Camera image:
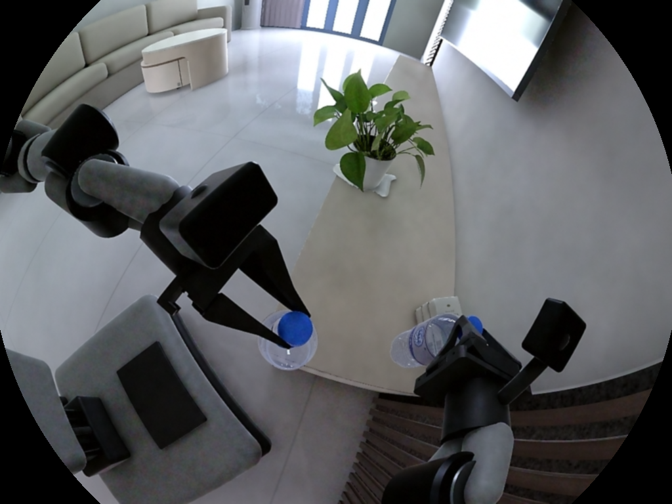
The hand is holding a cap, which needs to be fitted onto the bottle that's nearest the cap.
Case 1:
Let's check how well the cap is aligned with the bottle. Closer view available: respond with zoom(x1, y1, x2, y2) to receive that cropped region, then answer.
zoom(230, 270, 330, 370)
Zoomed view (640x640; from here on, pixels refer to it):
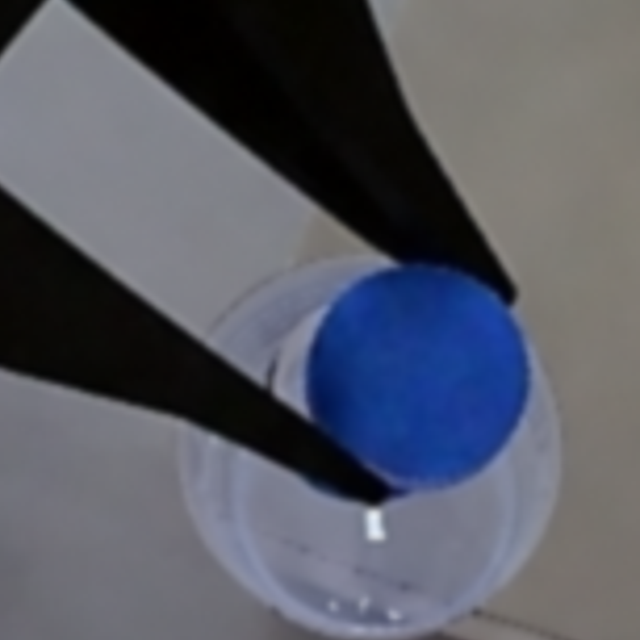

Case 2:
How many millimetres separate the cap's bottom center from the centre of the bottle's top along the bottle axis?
Can't tell exactly from nearly end-on: roughly 0 to 17 mm. A look from the side would help.

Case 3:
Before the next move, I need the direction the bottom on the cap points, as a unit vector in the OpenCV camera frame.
[-0.24, 0.46, 0.86]

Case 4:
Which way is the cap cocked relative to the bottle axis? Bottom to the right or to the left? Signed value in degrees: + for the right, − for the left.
-3

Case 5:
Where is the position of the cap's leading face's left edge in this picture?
[304, 374]

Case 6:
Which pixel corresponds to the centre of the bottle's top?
[364, 387]

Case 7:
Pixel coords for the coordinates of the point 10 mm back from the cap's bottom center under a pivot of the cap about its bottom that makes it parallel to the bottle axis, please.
[415, 370]

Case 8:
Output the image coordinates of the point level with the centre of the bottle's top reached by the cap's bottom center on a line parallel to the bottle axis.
[413, 391]

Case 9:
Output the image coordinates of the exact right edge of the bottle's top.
[457, 394]

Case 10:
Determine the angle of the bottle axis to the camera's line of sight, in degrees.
10 deg

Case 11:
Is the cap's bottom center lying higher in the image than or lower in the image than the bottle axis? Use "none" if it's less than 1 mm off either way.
none

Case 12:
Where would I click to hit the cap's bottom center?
[413, 384]

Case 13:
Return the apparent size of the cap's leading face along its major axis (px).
220 px

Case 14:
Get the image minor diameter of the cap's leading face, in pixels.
211 px

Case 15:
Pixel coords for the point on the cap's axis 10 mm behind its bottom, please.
[419, 372]
